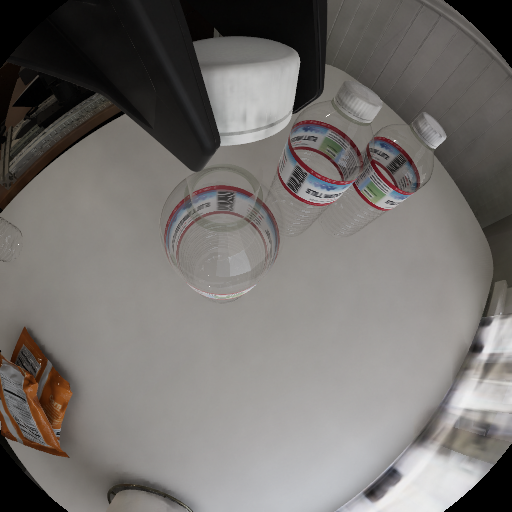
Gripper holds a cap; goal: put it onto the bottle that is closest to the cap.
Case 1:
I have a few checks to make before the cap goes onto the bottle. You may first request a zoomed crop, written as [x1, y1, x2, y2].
[100, 20, 370, 290]
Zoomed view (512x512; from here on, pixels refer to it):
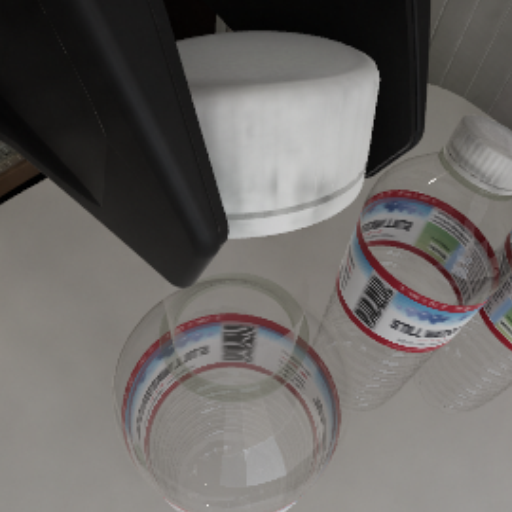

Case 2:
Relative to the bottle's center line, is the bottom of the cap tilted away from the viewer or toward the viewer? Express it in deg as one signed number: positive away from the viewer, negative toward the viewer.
-6

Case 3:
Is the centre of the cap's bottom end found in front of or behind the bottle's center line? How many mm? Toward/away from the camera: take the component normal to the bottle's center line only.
behind, 0.1 mm

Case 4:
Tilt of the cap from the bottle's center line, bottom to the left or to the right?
right

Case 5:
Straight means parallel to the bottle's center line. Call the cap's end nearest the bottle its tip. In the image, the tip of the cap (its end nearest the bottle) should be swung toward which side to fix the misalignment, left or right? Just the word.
left

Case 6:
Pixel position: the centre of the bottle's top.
(234, 329)

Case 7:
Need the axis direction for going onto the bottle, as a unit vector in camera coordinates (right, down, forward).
[-0.14, 0.27, 0.95]

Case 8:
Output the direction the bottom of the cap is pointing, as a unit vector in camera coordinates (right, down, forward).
[-0.03, 0.36, 0.93]

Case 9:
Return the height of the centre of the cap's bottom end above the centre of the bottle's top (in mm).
38.4 mm

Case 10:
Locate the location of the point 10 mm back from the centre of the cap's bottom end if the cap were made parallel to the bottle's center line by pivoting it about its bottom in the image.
(250, 95)

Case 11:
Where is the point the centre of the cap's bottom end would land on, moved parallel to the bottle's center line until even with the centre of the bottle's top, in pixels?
(235, 328)
